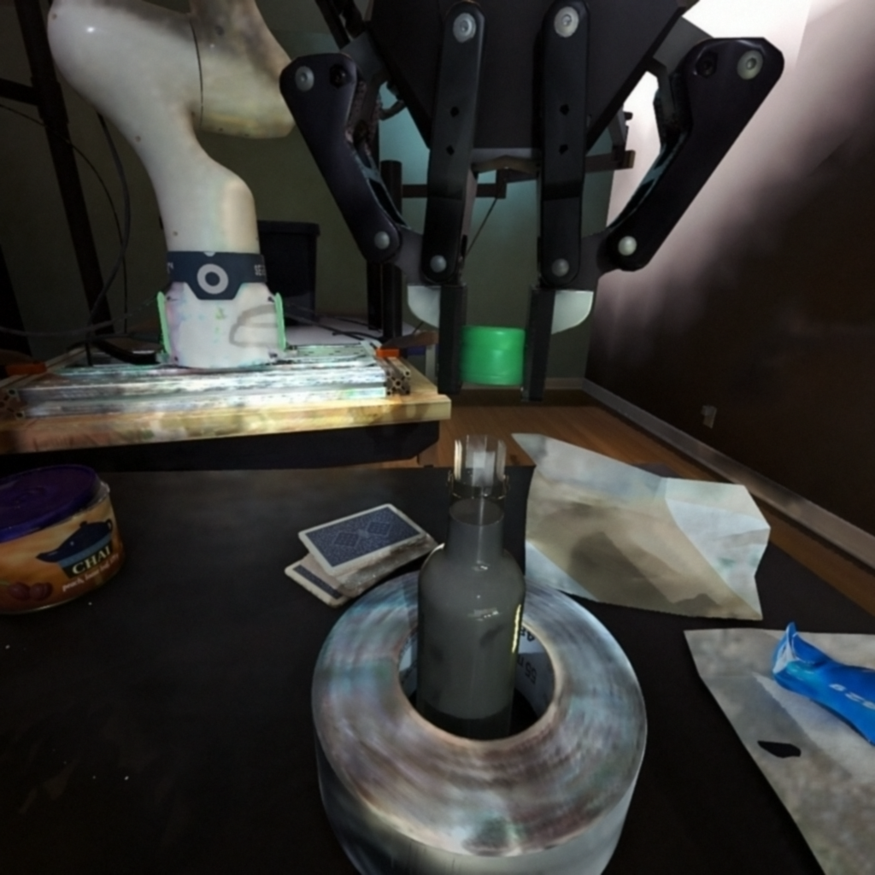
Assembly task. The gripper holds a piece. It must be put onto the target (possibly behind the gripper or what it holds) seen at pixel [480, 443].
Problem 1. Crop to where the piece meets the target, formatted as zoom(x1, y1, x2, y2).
zoom(360, 250, 590, 480)
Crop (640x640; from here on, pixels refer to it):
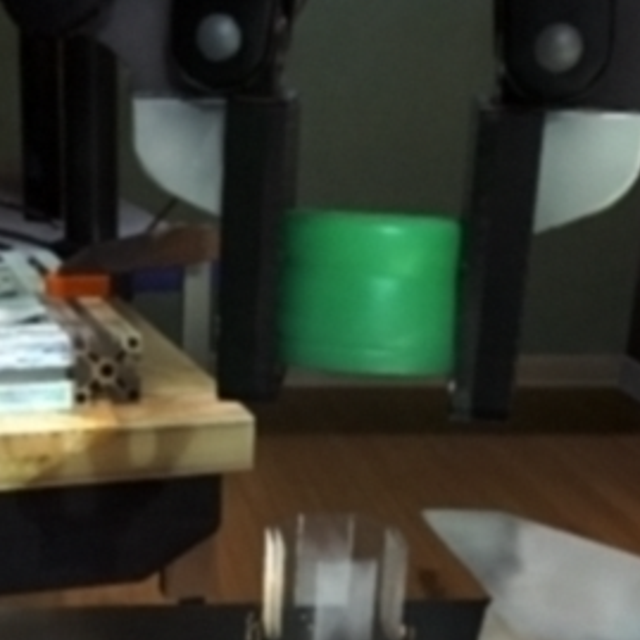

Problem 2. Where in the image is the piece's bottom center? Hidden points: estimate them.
[363, 361]

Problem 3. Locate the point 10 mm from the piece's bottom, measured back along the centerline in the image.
[370, 283]

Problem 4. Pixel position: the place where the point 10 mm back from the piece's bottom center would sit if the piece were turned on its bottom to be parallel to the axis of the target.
[369, 284]

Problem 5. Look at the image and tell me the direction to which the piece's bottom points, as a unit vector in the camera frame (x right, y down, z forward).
[-0.05, 0.97, 0.25]

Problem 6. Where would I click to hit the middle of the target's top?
[336, 536]

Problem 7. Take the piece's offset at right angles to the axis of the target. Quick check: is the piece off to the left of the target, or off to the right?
It's off to the right.

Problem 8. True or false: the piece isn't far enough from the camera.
True

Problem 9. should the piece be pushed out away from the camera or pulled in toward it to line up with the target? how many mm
pushed out away from the camera, 6.3 mm

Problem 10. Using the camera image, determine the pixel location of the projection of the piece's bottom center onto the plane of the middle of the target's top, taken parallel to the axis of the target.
[350, 554]

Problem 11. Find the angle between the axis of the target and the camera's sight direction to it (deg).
68

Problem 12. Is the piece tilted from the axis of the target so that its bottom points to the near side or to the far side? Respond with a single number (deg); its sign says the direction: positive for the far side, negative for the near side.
-6
